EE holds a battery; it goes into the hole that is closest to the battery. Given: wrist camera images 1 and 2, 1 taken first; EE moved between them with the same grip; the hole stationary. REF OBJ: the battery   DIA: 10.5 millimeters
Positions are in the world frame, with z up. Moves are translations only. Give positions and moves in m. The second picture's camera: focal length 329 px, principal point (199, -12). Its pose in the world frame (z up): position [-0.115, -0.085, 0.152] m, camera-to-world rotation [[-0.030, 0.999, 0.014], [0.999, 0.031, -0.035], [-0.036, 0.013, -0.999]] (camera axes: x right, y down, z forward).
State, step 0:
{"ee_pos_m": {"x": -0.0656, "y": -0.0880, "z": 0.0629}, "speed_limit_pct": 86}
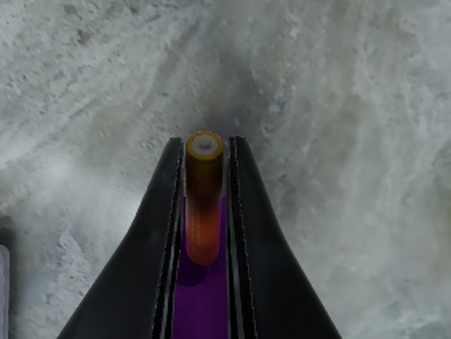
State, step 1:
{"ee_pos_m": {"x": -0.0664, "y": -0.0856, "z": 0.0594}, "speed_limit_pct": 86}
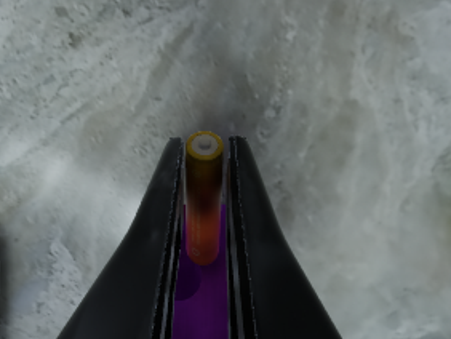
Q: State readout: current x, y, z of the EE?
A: {"x": -0.0664, "y": -0.0856, "z": 0.0594}
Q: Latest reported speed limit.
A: 86%
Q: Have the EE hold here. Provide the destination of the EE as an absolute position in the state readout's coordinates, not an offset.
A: {"x": -0.0664, "y": -0.0856, "z": 0.0594}
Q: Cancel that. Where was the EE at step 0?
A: {"x": -0.0656, "y": -0.0880, "z": 0.0629}
